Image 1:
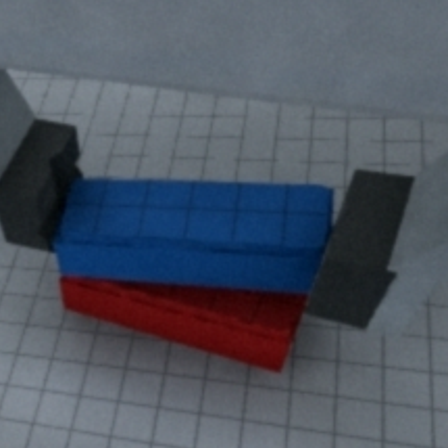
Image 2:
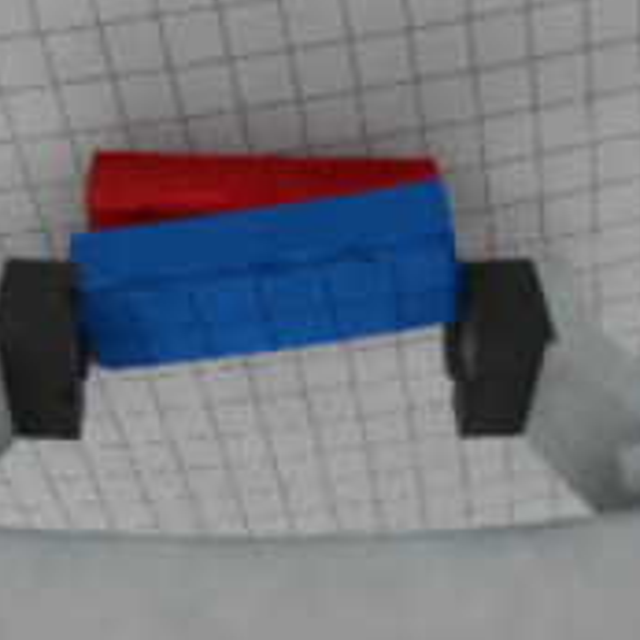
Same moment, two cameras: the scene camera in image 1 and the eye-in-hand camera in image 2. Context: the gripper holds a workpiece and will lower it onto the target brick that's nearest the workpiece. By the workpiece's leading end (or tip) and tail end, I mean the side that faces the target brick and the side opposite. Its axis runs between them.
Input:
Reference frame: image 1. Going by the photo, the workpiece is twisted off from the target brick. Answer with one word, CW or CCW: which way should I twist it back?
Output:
CW
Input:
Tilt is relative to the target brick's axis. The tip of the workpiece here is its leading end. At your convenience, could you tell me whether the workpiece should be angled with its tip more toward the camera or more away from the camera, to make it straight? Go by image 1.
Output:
Toward
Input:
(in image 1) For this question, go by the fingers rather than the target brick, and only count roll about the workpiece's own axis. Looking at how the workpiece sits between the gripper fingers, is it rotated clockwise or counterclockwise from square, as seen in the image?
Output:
Counterclockwise
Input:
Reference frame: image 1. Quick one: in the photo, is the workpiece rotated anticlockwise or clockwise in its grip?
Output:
It's rotated anticlockwise in its grip.
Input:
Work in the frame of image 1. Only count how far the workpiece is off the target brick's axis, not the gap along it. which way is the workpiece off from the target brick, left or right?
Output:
right
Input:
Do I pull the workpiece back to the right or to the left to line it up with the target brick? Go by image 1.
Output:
left
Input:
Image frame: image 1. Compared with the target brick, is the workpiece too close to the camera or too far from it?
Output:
Too far
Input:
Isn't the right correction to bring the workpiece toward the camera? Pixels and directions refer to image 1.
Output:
Yes
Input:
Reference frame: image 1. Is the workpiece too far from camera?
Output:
Yes
